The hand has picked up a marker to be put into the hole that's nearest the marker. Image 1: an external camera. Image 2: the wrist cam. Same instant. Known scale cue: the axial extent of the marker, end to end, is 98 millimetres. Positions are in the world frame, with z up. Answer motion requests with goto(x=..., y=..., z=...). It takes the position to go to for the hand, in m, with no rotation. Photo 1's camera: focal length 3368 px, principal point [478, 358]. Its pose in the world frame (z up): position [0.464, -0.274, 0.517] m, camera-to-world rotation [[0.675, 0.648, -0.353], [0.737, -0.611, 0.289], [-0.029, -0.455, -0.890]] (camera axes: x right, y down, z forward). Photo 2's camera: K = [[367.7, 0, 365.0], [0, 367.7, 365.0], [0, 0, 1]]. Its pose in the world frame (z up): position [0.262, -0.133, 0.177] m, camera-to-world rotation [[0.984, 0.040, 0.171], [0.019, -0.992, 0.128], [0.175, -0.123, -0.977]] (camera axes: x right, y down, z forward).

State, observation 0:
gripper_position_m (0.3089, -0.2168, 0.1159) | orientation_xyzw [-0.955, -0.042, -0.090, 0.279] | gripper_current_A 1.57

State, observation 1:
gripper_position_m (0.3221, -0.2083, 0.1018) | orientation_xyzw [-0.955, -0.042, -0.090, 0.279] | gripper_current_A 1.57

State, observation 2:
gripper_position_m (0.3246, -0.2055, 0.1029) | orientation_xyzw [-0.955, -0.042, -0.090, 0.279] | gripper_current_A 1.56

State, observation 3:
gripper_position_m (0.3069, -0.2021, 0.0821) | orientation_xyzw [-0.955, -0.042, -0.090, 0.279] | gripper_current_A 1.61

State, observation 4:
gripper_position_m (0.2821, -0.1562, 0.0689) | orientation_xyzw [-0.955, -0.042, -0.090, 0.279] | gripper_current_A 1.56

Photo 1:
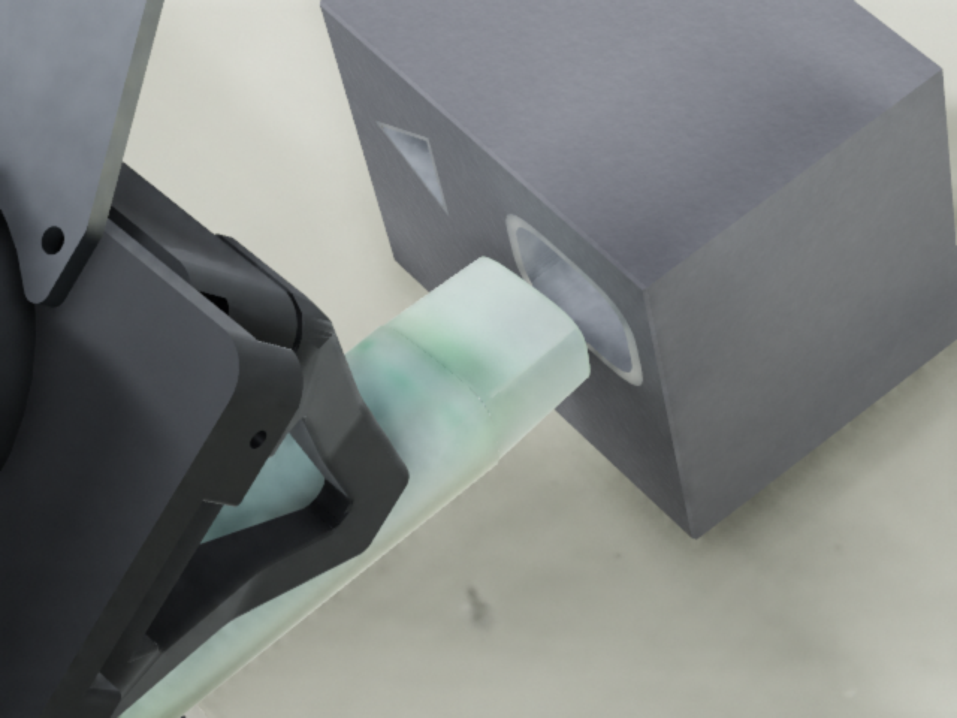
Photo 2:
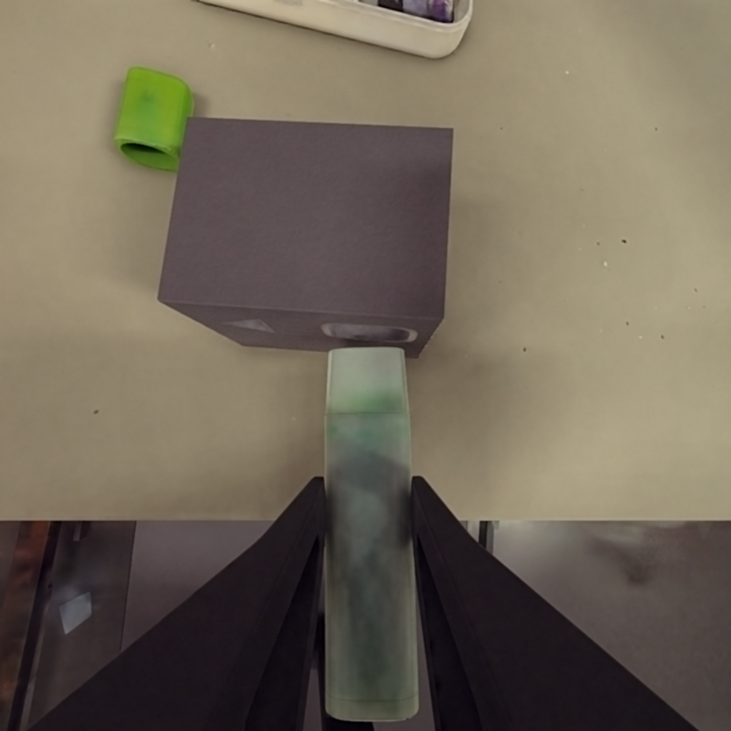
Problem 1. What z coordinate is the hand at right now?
0.0689 m
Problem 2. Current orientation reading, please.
[-0.955, -0.042, -0.090, 0.279]
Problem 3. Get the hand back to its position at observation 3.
goto(x=0.3069, y=-0.2021, z=0.0821)
